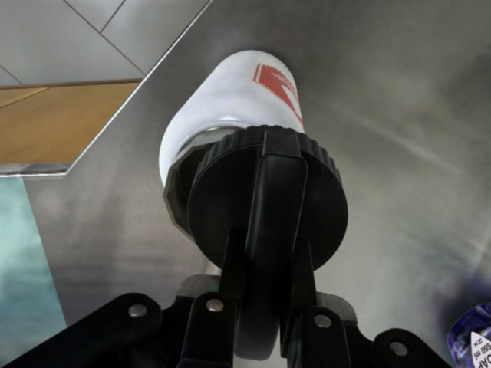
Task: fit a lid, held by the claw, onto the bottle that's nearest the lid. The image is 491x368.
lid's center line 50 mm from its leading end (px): [265, 258]
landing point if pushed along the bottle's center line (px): [268, 185]
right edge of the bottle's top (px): [285, 209]

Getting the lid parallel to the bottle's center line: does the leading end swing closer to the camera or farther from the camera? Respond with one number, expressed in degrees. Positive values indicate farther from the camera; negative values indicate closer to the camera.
1

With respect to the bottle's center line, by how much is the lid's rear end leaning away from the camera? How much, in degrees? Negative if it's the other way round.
1
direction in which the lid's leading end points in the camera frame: [0.06, -0.43, 0.90]
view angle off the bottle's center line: 27°

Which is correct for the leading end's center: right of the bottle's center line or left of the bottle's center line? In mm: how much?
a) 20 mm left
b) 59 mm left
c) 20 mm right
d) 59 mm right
c
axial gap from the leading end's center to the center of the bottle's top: 11 mm
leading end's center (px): [267, 195]
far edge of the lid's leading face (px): [255, 256]

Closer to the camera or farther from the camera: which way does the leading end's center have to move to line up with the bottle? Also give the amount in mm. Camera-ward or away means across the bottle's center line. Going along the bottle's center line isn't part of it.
farther, 12 mm

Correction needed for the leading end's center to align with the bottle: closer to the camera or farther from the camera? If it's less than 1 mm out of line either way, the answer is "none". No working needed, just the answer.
farther
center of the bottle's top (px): [224, 199]
